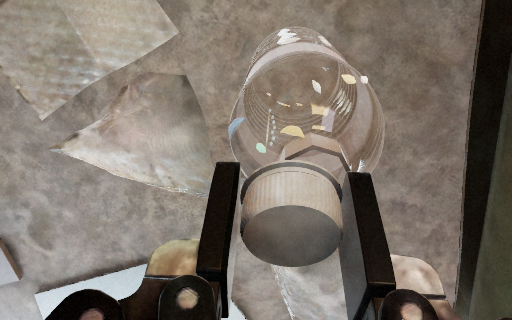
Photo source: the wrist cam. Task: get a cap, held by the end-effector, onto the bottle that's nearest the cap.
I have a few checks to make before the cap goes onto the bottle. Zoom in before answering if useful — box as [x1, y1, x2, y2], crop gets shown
[170, 90, 370, 290]
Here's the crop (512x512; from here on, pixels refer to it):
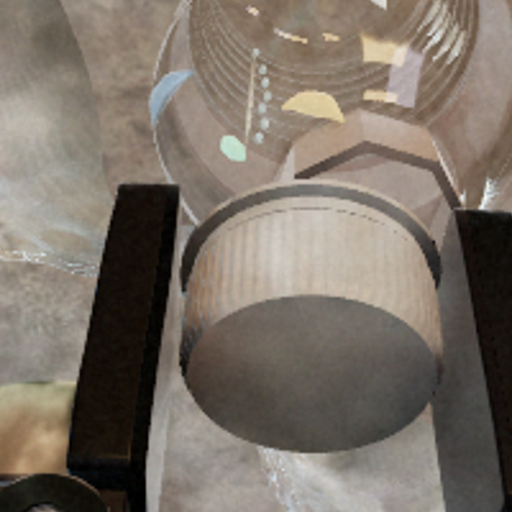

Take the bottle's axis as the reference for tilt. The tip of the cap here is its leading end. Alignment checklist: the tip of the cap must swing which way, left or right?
left

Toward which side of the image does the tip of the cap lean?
Right

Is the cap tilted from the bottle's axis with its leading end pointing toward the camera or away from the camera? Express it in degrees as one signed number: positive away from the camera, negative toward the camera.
-18

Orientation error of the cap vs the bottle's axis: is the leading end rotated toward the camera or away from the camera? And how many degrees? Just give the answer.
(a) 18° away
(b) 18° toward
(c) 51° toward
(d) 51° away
b

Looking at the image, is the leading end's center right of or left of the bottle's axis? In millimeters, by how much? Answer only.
left, 7.9 mm

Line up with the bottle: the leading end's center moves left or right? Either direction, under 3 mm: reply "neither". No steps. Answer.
right

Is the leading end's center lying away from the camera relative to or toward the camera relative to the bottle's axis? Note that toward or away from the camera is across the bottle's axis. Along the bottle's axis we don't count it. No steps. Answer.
away

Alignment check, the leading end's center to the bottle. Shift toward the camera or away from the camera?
toward

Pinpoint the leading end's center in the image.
[309, 274]

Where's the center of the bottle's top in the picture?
[370, 233]

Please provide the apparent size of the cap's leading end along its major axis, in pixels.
260 px

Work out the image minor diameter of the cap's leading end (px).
181 px

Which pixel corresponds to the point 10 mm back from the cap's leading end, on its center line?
[310, 339]

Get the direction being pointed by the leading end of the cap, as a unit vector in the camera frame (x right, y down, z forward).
[0.05, -0.65, 0.75]

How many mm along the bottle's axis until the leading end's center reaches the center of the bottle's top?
7.1 mm

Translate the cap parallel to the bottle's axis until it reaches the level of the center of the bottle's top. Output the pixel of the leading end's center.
[308, 248]

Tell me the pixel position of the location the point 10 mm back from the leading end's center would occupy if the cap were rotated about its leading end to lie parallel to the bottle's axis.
[312, 317]
